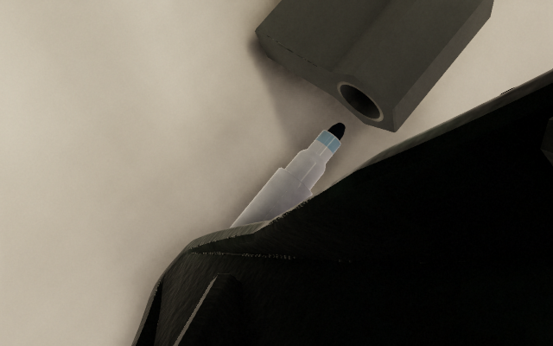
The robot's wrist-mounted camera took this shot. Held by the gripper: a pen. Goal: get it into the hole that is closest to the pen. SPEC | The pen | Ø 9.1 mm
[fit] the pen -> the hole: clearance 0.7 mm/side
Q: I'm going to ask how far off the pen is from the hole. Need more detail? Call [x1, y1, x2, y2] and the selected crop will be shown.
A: [220, 70, 400, 250]
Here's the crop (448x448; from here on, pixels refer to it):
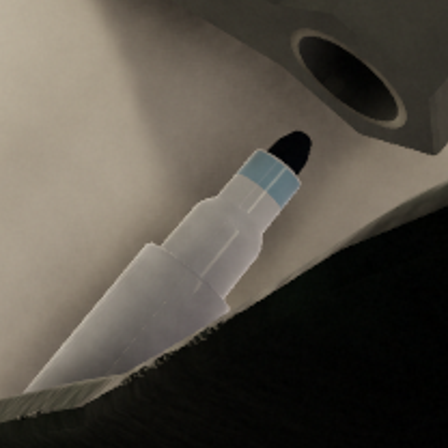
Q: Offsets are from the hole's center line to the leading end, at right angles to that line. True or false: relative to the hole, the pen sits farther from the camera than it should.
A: True
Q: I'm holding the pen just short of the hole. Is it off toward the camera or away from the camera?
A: It's off away from the camera.
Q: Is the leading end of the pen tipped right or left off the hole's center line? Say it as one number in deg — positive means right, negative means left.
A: 0
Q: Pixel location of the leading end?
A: x=305, y=135
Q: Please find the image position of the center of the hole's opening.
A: x=347, y=79
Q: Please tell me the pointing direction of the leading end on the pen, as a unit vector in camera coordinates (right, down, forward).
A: [0.64, -0.76, 0.10]
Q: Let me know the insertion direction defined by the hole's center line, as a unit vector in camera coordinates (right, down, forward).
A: [0.64, -0.76, 0.10]
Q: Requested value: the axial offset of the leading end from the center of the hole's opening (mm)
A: 5.4
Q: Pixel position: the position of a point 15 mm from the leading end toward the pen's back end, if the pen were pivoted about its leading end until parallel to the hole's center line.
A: x=196, y=265
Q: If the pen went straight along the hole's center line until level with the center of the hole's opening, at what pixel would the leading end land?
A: x=343, y=89
